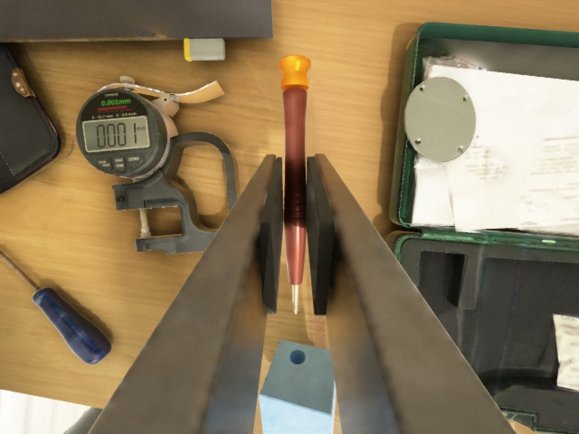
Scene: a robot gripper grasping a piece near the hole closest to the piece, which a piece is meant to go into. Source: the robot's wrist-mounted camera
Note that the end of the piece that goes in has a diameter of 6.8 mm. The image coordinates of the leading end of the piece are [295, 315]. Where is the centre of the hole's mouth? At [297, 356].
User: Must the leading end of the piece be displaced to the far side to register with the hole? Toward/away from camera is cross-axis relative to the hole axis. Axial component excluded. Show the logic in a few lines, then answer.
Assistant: Leading end at [295, 315], hole at [297, 356]
Gap along the axis ≈ 31.5 mm
Pushed straight in, it lands at [297, 362]
Its miss has a component of 5.2 px to the near side
Scale that way ≈ 1.67 px/mm
Offset = 5.2 / 1.67 = 3.1 mm
=> yes
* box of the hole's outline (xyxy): [289, 349, 305, 364]
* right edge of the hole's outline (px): [305, 356]
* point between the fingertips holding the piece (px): [295, 189]
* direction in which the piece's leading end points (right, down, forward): [0.01, 0.96, 0.29]
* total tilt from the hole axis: 2 degrees
